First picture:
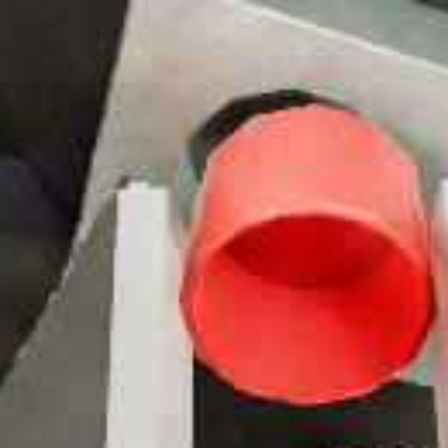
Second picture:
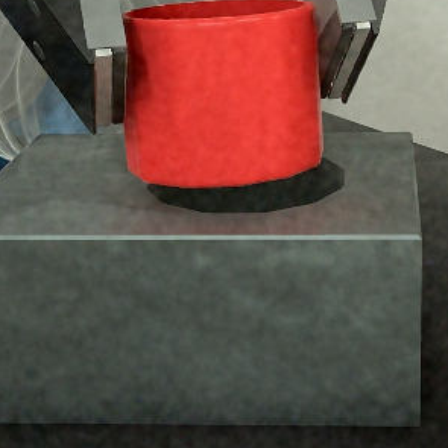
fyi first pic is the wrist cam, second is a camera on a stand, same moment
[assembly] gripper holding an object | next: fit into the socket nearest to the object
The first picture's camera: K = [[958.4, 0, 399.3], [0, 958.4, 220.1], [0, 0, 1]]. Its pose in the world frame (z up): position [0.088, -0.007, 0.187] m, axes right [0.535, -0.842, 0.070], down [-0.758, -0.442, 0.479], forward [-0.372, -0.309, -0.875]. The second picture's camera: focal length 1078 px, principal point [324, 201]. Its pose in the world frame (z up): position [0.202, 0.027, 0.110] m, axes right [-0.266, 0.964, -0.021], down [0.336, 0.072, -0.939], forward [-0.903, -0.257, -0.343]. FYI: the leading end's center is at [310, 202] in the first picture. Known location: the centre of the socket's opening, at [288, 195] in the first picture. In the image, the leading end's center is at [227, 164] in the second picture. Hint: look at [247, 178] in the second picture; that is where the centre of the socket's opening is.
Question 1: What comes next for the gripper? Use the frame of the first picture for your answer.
Swing the object's tail end 4° closer to the camera, pivoting on its leading end. Move the object 3.7 mm left and 0.5 mm farther from the camera. Then guide it straight in.
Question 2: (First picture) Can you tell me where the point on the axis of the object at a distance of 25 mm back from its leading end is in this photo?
[311, 295]
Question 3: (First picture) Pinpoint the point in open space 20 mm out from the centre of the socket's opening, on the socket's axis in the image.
[283, 257]
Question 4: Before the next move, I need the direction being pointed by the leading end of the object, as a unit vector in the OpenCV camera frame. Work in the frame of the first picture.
[-0.08, -0.54, 0.84]
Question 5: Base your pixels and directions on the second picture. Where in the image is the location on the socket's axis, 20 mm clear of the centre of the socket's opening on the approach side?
[242, 73]
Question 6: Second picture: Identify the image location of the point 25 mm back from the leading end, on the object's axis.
[216, 28]
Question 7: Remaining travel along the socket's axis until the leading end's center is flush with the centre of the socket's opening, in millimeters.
3.2 mm
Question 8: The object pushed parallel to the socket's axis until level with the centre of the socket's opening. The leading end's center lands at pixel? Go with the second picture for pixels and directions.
[228, 181]
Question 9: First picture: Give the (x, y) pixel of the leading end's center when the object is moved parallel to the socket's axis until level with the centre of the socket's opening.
[310, 193]
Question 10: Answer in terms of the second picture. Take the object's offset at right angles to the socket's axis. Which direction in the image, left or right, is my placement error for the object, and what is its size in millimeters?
Left, 3.6 mm
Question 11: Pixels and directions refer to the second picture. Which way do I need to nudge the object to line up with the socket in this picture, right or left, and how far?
Right, 3.6 mm
